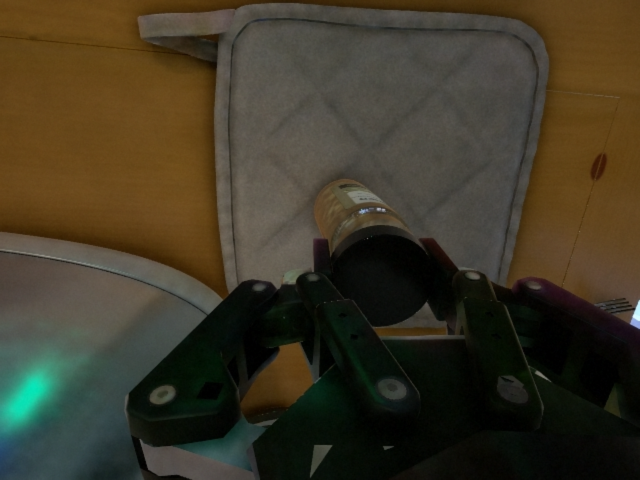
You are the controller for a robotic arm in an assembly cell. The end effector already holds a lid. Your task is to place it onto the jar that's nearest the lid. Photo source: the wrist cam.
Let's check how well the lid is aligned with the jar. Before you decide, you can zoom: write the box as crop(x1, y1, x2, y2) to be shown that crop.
crop(320, 210, 460, 350)
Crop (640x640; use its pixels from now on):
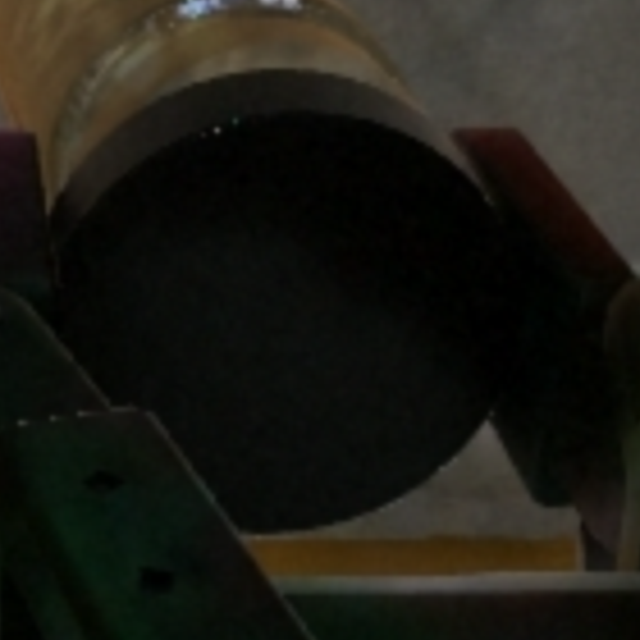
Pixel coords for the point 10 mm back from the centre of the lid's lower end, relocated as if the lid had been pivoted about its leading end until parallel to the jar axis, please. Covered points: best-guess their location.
(294, 328)
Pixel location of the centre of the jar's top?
(269, 218)
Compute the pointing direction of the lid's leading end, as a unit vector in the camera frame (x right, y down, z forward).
[-0.02, -0.39, 0.92]
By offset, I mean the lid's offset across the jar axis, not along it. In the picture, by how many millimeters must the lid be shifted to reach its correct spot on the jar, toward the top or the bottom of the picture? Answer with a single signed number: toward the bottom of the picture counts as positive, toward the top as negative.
-4 mm
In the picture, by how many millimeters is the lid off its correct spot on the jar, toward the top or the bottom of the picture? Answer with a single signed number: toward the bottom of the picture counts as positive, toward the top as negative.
+4 mm
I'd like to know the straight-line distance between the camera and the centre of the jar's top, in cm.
16.5 cm
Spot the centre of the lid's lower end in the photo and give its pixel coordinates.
(263, 281)
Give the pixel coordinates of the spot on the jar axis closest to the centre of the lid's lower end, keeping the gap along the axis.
(286, 240)
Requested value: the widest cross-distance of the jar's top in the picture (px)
369
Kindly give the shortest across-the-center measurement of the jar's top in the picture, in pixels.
324
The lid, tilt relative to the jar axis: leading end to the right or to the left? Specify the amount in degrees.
6° right
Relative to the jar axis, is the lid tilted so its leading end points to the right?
Yes
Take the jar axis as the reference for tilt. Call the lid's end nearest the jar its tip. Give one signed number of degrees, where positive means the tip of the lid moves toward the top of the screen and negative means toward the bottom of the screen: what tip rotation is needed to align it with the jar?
-3
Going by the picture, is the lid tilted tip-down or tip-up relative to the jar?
tip-up
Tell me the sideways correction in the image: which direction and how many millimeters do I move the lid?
Right, 2 mm
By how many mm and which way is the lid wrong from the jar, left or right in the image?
2 mm left
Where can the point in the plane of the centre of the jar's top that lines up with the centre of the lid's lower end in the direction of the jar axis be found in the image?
(247, 257)
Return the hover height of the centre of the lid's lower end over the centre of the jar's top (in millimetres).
5
